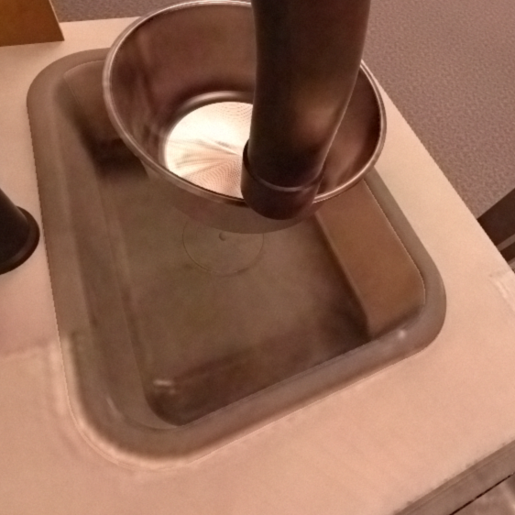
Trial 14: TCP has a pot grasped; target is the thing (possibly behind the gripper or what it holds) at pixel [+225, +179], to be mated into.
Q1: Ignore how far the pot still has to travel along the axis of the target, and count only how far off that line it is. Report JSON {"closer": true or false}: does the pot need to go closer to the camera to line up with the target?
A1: {"closer": true}

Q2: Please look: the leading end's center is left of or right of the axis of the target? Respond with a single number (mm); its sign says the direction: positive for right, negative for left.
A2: 9

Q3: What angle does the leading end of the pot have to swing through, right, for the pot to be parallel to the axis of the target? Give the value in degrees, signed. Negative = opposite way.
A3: 3.7

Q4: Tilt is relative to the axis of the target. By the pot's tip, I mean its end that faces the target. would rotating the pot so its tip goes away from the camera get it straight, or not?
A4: no

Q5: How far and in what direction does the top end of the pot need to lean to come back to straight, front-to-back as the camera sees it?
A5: 1.8° away from the camera
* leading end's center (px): (243, 156)
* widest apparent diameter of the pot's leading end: 170 px
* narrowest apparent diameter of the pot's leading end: 132 px
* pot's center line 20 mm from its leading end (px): (247, 131)
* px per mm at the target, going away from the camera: 1.5
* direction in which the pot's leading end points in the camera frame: [-0.23, 0.43, 0.87]
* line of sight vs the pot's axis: 39.2 degrees
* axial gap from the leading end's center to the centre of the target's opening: 10 mm
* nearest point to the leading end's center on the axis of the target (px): (225, 167)
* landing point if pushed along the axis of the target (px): (242, 168)
